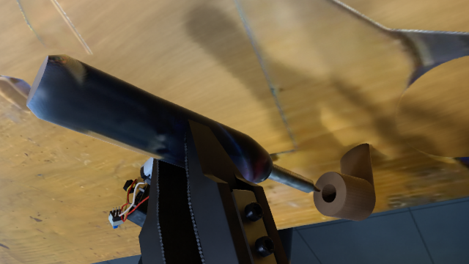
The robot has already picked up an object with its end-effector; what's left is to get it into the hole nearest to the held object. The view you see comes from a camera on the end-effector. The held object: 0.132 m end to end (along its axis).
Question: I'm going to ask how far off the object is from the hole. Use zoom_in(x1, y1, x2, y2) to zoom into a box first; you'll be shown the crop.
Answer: zoom_in(260, 130, 360, 230)
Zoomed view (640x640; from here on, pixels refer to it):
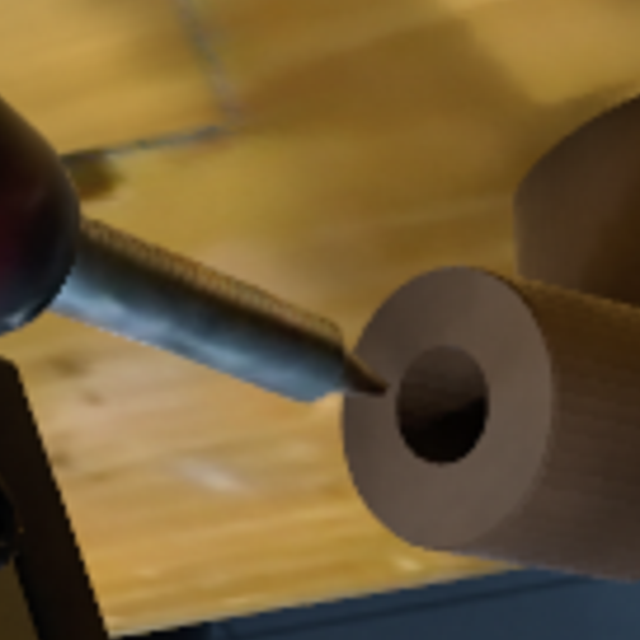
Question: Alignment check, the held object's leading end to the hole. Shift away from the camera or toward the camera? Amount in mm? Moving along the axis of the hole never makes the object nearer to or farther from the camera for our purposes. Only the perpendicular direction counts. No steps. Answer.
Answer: Toward, 3.9 mm
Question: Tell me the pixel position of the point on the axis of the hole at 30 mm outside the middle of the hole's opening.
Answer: [134, 340]
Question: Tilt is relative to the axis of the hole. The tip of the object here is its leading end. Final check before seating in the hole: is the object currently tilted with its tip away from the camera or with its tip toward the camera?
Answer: It is tilted with its tip 5° away from the camera.
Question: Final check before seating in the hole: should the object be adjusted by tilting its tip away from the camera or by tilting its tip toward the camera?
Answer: It should be adjusted by tilting its tip 5° toward the camera.
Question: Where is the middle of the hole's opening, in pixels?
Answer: [441, 405]
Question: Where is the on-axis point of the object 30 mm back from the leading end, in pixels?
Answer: [111, 282]
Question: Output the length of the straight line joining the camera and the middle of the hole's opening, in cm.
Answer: 18.9 cm
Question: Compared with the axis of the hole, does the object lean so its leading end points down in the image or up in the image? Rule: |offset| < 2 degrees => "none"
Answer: Down
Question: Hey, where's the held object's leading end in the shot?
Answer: [384, 389]
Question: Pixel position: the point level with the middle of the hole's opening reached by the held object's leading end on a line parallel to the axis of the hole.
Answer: [405, 393]
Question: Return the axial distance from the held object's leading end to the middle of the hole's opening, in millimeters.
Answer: 2.2 mm
